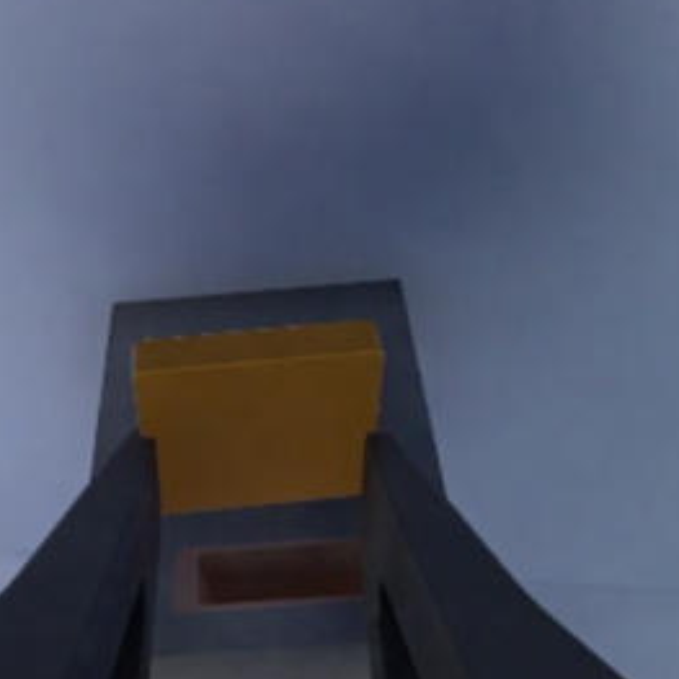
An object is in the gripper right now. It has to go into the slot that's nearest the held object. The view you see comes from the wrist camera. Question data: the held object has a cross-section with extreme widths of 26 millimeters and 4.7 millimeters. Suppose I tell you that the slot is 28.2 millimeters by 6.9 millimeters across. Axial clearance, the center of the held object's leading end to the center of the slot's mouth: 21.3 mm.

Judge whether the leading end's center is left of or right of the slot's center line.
left

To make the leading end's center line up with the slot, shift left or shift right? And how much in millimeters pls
right, 4 mm

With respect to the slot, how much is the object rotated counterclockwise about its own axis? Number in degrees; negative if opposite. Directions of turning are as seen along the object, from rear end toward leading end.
4

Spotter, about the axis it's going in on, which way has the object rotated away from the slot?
Counterclockwise

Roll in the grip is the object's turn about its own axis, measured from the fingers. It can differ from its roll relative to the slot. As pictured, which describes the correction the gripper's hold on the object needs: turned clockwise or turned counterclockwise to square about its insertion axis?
It needs to be turned clockwise.

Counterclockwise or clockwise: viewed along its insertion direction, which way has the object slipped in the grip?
It has slipped counterclockwise in the grip.

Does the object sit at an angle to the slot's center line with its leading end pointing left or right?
left
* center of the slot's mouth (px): (302, 571)
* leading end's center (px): (260, 487)
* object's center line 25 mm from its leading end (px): (257, 351)
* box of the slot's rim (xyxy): [197, 538, 412, 605]
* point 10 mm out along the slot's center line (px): (297, 532)
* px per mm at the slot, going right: 7.4
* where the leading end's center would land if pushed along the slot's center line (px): (274, 576)
